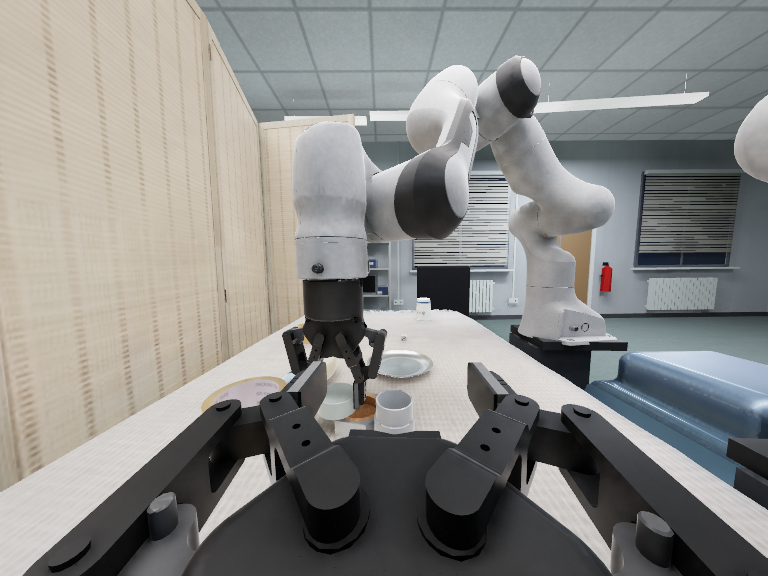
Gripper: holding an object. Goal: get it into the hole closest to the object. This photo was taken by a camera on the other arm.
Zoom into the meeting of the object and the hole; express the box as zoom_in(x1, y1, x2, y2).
zoom_in(310, 350, 450, 490)
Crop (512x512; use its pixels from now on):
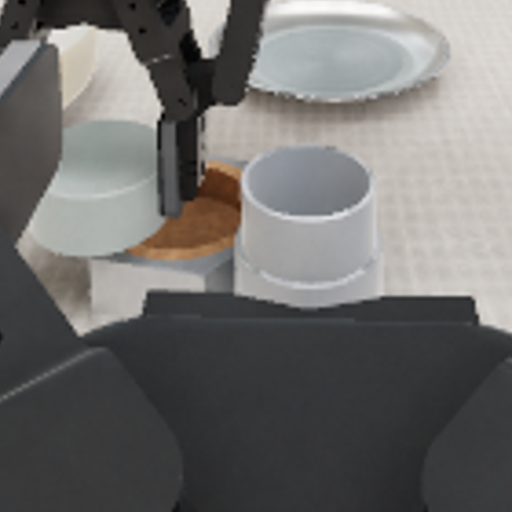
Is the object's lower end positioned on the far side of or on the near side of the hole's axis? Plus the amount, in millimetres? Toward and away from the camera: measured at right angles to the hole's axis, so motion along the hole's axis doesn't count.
Hard to tell from this view: probably between 11 mm to the near side and 0 mm. I'd look again from closer, or from another side.
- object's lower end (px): (100, 210)
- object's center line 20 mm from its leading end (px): (99, 159)
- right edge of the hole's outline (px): (250, 197)
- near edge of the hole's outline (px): (186, 249)
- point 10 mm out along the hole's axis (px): (181, 179)
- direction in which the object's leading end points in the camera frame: [0.01, 0.99, 0.11]
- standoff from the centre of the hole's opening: 4 mm
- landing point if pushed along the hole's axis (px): (101, 221)
